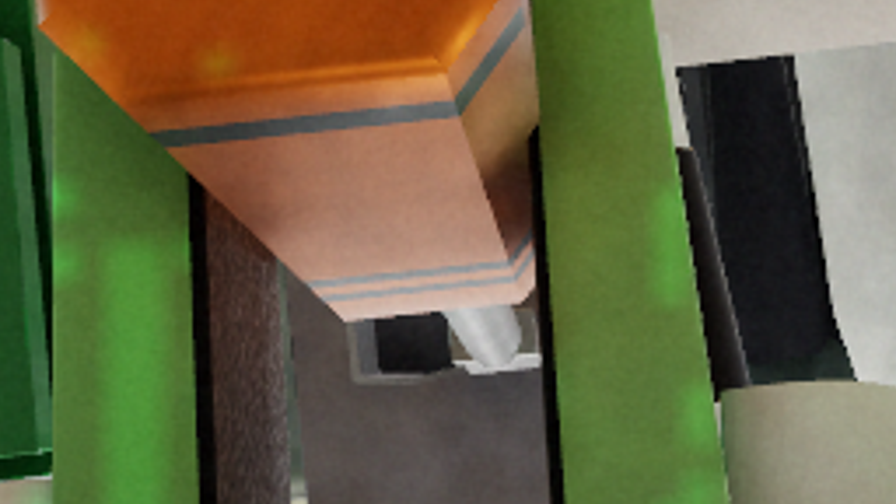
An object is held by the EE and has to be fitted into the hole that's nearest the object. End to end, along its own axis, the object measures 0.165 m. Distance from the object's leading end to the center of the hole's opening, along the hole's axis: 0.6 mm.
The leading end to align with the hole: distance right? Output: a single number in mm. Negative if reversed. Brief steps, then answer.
Leading end at (505, 362), hole at (410, 336)
Gap along the axis ≈ 0.6 mm
Pushed straight in, it lands at (505, 362)
Its miss has a component of 96.0 px right
Scale that way ≈ 8.55 px/mm
Offset = 96.0 / 8.55 = 11.2 mm
Answer: -11.2
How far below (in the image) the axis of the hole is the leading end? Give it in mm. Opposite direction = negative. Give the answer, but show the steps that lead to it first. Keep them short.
Leading end at (505, 362), hole at (410, 336)
Gap along the axis ≈ 0.6 mm
Pushed straight in, it lands at (505, 362)
Its miss has a component of 25.9 px down in the image
Scale that way ≈ 8.58 px/mm
Offset = 25.9 / 8.58 = 3.0 mm
Answer: 3.0
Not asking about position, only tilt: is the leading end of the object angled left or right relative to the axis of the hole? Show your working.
Leading end at (505, 362)
50 mm back along its center line: (476, 304)
If it were straight, that would be at (494, 368)
The difference has a component of 18.1 px left
At about 10.83 px/mm, that's 18.1 / 10.83 = 1.7 mm
Its rear end leans asin(1.7 / 50) = 2° that way, so its leading end points right
Answer: Right
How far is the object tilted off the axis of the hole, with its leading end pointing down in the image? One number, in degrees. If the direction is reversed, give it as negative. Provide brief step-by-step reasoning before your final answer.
Leading end at (505, 362)
50 mm back along its center line: (476, 304)
If it were straight, that would be at (494, 368)
The difference has a component of 63.4 px up in the image
At about 10.87 px/mm, that's 63.4 / 10.87 = 5.8 mm
Its rear end leans asin(5.8 / 50) = 7° that way, so its leading end points down in the image
Answer: 7
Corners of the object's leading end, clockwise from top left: (466, 357), (543, 349), (545, 366), (468, 375)
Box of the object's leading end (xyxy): [466, 349, 545, 375]
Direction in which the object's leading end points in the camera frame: [0.02, 0.20, 0.98]
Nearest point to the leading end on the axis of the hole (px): (409, 336)
